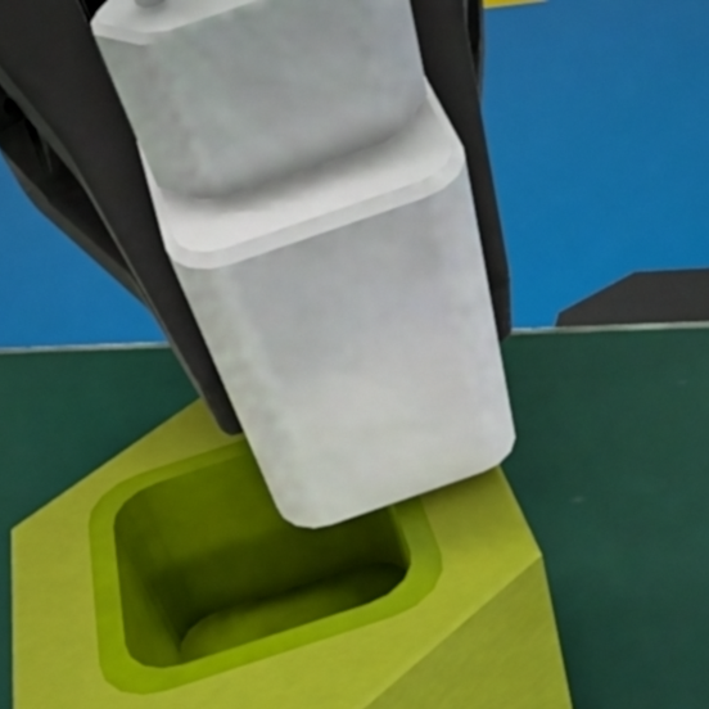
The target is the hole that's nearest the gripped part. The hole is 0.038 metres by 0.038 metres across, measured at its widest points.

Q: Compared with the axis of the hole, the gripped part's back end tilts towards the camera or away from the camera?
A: towards
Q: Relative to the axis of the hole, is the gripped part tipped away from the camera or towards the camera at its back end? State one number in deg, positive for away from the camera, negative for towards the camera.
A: -9
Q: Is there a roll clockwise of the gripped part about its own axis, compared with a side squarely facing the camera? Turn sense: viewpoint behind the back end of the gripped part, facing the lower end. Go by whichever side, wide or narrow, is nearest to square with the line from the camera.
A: no
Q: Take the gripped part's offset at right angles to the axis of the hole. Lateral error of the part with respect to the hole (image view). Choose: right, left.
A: Right
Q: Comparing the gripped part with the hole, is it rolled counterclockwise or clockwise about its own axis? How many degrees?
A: 1° counterclockwise
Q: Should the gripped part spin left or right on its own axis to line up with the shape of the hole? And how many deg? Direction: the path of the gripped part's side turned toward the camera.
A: 1° left
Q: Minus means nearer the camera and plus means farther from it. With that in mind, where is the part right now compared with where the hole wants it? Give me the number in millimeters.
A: +11 mm
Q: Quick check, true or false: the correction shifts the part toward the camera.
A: True
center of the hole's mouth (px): [254, 538]
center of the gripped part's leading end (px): [376, 417]
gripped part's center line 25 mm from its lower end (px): [332, 273]
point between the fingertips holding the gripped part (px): [364, 364]
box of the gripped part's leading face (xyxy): [240, 305, 528, 543]
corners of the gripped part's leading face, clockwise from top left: [240, 379], [455, 305], [528, 460], [288, 543]
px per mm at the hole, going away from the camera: 4.7
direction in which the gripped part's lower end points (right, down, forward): [0.18, 0.55, 0.82]
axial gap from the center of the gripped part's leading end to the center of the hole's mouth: 4 mm
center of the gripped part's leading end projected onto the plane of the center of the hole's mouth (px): [383, 441]
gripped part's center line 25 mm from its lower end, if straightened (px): [328, 256]
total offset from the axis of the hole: 24 mm
